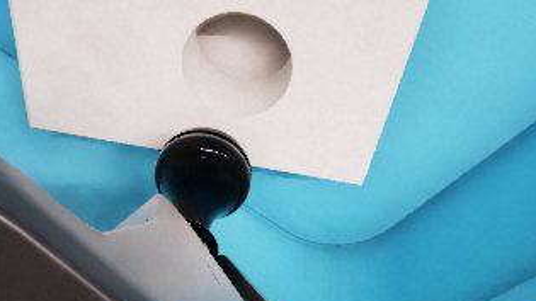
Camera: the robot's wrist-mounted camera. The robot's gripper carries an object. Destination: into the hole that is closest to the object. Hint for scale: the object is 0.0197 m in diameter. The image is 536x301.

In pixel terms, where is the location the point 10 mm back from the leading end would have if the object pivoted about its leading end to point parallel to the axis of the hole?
(197, 196)
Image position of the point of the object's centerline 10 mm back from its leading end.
(197, 194)
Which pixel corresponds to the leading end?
(206, 165)
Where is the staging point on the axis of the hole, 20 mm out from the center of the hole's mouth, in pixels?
(221, 118)
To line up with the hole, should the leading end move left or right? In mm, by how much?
0 mm
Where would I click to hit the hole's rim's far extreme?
(222, 114)
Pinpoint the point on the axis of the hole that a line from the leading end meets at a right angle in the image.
(224, 110)
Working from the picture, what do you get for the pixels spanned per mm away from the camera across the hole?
4.4
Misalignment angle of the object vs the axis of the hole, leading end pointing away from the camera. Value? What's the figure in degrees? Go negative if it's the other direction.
2
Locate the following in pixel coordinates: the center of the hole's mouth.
(236, 67)
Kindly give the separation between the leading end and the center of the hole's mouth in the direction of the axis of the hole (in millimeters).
17
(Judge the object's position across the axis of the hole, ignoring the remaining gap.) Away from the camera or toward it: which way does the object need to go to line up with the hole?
toward
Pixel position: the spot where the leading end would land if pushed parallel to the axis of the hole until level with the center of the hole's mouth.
(219, 121)
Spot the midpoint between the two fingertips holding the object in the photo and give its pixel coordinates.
(184, 244)
